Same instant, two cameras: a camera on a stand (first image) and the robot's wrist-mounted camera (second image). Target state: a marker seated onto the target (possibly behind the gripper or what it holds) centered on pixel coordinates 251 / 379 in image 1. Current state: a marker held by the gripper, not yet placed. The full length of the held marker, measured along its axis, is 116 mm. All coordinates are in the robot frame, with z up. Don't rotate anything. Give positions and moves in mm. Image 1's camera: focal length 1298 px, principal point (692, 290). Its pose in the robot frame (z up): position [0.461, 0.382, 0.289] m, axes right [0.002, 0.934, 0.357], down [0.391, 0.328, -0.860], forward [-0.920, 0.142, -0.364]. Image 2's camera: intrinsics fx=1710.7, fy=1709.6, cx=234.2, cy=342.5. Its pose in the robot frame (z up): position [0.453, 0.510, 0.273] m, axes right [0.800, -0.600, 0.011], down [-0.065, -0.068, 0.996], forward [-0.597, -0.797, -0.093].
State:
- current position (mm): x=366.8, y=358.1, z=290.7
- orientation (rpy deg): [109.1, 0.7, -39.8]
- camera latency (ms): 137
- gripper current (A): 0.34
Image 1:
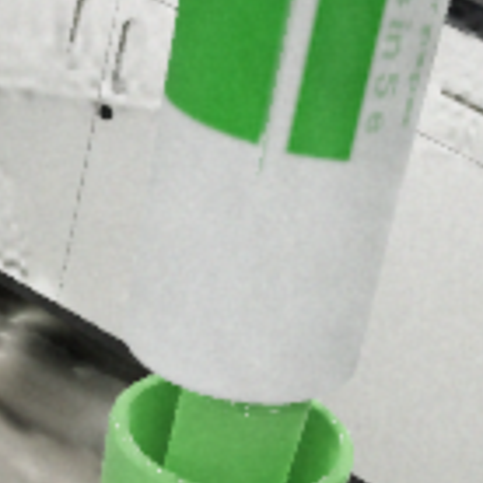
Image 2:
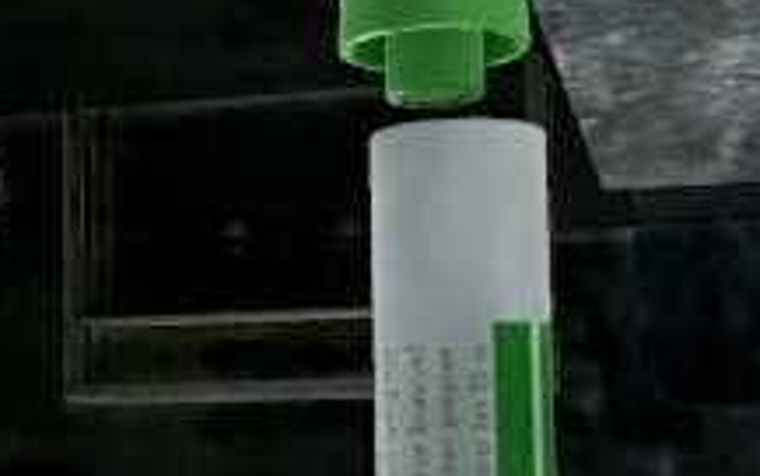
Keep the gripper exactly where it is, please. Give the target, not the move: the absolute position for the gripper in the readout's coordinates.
x=366.8, y=358.1, z=290.7

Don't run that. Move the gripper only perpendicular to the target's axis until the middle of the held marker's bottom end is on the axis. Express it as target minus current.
x=-1.8, y=0.9, z=0.0
